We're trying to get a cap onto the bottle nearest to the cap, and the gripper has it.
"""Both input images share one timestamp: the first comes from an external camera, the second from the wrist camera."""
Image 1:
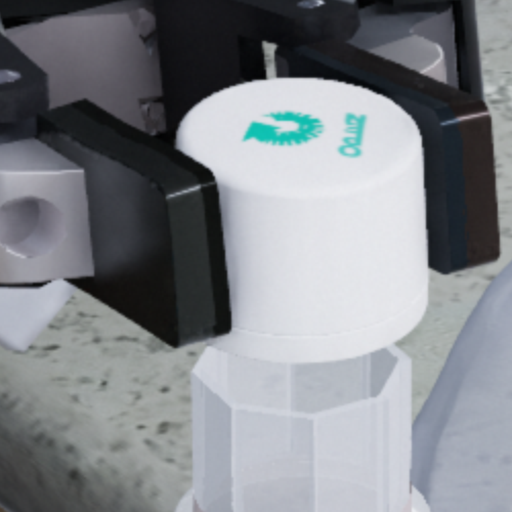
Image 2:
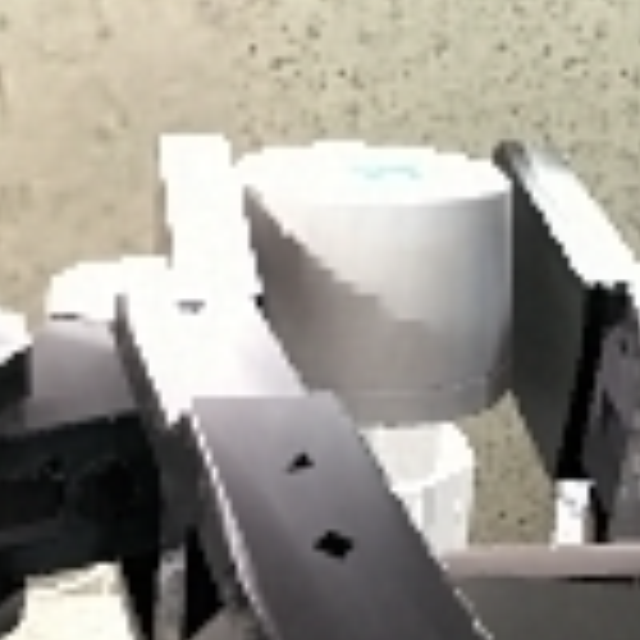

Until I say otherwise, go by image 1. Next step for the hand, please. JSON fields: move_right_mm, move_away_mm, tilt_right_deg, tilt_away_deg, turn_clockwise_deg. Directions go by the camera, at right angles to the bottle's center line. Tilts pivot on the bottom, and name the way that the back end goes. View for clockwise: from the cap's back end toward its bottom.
{"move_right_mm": 0.6, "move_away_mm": -1.8, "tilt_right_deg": -1, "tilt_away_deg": 2, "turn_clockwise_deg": 0}
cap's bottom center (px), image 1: (295, 296)
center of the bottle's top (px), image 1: (301, 365)
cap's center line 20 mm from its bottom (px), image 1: (298, 154)
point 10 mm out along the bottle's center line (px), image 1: (300, 294)
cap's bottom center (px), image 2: (360, 377)
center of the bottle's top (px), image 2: (354, 443)
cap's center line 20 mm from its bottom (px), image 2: (370, 198)
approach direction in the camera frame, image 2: [-0.04, 0.99, 0.17]
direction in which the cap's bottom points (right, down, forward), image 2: [-0.03, 0.99, 0.12]
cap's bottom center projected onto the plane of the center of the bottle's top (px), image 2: (354, 450)
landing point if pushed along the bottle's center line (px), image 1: (296, 358)
